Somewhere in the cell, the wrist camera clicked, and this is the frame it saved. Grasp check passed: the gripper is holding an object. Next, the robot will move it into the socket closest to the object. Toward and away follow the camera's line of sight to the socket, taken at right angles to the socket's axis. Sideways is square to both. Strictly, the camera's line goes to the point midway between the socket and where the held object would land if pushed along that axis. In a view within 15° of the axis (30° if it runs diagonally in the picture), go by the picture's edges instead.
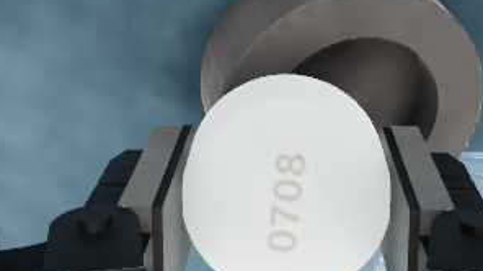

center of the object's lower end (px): (286, 163)
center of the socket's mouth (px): (354, 118)
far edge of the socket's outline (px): (383, 180)
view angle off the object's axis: 23°
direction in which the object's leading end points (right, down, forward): [0.01, -0.19, 0.98]
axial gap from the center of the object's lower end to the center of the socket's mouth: 12.0 mm
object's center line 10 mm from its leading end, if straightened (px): (300, 196)
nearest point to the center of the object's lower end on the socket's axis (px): (374, 151)
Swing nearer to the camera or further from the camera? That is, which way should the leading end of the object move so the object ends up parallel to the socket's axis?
nearer
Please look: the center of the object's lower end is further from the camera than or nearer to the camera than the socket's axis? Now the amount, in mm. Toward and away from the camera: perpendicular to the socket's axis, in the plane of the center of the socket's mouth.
7.0 mm nearer
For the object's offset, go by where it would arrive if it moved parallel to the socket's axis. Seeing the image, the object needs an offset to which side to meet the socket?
The right
